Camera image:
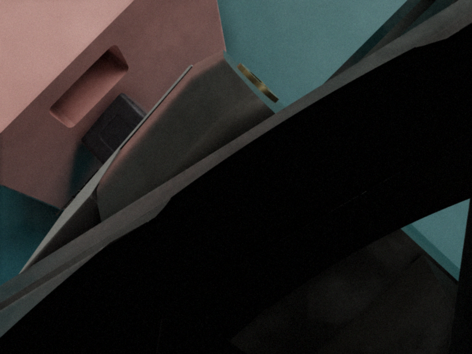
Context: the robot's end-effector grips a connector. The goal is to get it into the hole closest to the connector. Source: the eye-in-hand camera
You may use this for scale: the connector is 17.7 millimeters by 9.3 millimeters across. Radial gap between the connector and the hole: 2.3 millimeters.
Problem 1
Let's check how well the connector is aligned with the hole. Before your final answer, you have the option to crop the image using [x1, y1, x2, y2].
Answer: [0, 0, 220, 220]
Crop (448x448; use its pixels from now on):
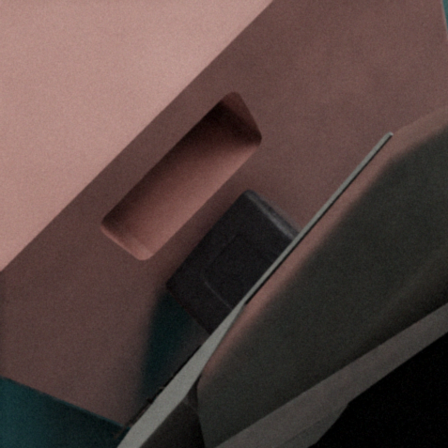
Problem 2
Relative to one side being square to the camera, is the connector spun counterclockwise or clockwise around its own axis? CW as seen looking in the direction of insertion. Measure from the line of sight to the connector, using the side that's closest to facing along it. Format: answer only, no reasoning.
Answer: counterclockwise
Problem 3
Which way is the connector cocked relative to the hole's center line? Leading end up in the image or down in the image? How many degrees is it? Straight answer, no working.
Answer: 3 degrees up
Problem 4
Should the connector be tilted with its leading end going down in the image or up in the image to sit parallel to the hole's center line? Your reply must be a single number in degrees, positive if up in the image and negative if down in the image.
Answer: -3
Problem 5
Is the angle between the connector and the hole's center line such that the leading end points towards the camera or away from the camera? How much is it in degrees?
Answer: 0 degrees
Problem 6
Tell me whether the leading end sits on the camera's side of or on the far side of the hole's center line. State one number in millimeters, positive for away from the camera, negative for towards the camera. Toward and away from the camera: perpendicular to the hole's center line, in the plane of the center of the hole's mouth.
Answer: 13.9
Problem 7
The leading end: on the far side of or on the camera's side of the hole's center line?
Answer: far side
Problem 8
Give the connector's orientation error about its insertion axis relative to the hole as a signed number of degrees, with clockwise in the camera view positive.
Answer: -14°
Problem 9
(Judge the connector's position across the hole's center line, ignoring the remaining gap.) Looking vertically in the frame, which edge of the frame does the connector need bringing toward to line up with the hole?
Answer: The top edge
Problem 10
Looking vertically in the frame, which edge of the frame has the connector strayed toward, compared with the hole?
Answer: The bottom edge
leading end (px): [219, 241]
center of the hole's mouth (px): [186, 179]
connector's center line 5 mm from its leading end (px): [243, 266]
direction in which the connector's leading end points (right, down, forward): [-0.70, -0.68, 0.21]
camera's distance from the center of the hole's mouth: 12.7 cm
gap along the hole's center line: 1.4 mm
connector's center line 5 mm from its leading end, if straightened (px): [245, 264]
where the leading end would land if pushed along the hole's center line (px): [211, 234]
